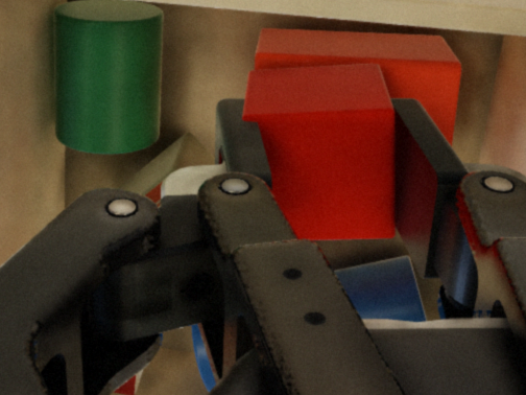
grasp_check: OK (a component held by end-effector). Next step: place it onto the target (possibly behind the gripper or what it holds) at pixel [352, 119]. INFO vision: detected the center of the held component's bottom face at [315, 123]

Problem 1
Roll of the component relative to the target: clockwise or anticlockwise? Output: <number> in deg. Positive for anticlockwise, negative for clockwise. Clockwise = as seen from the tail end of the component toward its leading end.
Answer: 6

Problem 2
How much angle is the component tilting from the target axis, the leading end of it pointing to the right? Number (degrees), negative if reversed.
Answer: -1

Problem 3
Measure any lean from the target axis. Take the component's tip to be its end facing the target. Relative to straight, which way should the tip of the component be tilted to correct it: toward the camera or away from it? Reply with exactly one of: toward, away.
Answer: away

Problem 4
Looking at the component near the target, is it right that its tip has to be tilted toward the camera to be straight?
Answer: No

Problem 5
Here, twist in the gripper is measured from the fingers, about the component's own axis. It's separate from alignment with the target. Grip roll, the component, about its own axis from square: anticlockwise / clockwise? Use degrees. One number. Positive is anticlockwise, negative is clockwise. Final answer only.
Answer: 6

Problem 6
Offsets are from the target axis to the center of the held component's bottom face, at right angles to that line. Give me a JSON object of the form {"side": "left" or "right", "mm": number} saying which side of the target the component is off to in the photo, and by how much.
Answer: {"side": "left", "mm": 8.6}

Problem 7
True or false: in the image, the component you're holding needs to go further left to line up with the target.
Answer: False

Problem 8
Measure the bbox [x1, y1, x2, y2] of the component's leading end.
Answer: [248, 61, 380, 181]

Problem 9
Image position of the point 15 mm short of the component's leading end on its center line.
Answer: [317, 150]

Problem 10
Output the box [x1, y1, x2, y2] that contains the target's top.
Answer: [249, 54, 463, 183]

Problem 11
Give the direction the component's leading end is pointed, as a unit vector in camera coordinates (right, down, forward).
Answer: [0.12, -0.37, 0.92]

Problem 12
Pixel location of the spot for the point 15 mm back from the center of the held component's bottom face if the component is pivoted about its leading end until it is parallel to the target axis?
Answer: [316, 147]

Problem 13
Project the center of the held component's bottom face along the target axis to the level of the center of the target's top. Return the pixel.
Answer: [315, 121]
